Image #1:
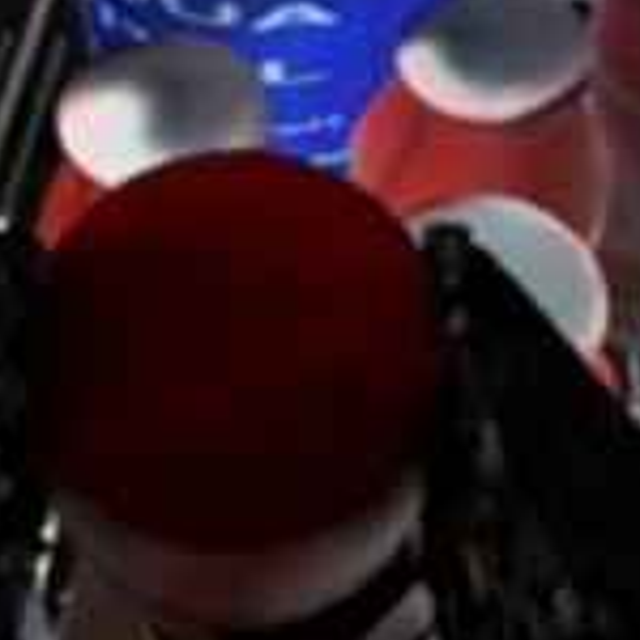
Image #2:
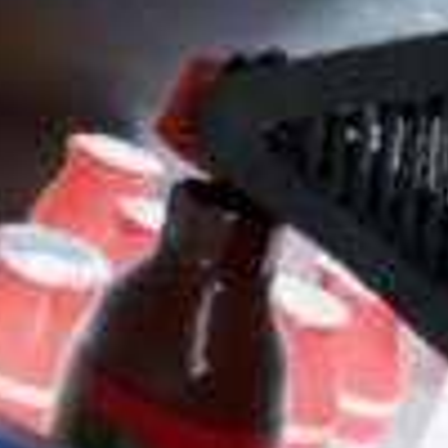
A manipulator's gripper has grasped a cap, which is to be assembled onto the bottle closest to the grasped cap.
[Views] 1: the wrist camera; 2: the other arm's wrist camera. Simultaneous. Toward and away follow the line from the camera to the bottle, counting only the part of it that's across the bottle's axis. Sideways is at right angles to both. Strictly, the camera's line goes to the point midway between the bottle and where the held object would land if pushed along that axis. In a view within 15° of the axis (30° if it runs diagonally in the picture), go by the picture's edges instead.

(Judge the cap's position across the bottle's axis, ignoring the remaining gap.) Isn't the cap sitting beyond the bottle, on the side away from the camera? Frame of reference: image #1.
Yes
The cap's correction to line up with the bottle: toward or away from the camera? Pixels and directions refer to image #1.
Toward
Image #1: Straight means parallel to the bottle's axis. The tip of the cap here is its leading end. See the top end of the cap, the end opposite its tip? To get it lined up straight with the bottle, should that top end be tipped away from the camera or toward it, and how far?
Away from the camera, 10 degrees.
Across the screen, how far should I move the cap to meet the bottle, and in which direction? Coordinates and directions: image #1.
3.9 mm to the right
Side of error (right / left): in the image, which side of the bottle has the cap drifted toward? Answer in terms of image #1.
Left
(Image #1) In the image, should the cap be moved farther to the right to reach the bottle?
Yes
